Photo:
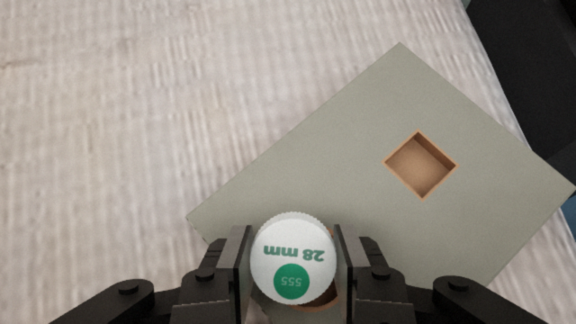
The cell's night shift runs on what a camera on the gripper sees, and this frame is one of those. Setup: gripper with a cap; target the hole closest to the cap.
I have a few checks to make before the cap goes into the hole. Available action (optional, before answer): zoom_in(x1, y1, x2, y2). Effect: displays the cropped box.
zoom_in(220, 154, 390, 324)
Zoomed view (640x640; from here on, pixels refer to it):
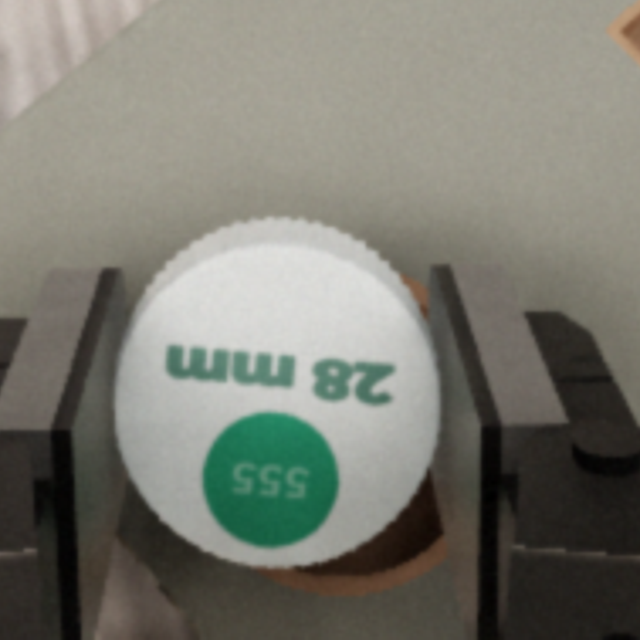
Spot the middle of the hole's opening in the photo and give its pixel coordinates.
(340, 422)
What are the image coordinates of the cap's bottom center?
(277, 372)
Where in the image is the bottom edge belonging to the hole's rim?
(343, 577)
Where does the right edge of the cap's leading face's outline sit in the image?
(434, 371)
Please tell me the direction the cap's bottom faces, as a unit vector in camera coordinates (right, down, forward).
[0.01, 0.00, 1.00]
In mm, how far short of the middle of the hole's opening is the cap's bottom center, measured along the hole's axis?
Can't tell exactly from nearly end-on: about 0 to 19 mm. A side view would settle it.
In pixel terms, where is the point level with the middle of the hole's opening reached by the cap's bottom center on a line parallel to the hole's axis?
(277, 398)
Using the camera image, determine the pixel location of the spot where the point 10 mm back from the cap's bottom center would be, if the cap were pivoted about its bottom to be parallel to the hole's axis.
(277, 353)
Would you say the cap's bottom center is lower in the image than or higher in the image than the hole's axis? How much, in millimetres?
2.5 mm higher
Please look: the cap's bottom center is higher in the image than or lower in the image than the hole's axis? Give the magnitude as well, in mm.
2.5 mm higher
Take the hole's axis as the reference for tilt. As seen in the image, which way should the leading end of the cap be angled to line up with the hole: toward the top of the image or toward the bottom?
bottom
